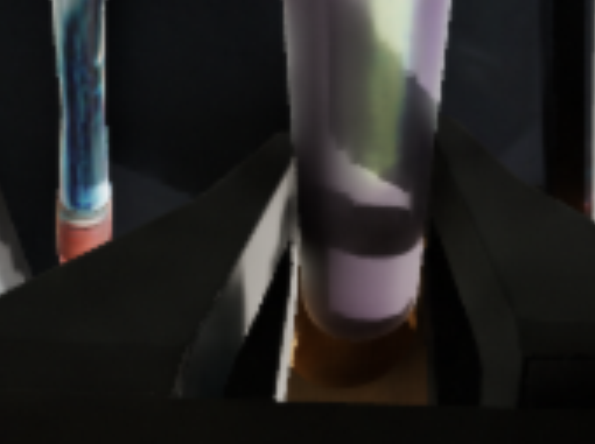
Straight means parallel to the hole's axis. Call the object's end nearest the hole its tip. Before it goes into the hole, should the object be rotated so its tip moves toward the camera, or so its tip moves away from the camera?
It should be rotated so its tip moves toward the camera.

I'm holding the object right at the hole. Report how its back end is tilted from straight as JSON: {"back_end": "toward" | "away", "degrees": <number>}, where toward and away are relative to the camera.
{"back_end": "toward", "degrees": 4.3}

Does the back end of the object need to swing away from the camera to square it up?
Yes

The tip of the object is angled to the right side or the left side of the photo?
It is angled to the left side.

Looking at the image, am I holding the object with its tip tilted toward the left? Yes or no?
Yes

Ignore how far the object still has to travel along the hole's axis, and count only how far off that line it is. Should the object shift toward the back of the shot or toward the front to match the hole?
Toward the front

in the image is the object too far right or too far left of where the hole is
too far right

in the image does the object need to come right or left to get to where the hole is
left

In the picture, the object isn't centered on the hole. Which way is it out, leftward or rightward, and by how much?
Rightward, 3.0 mm
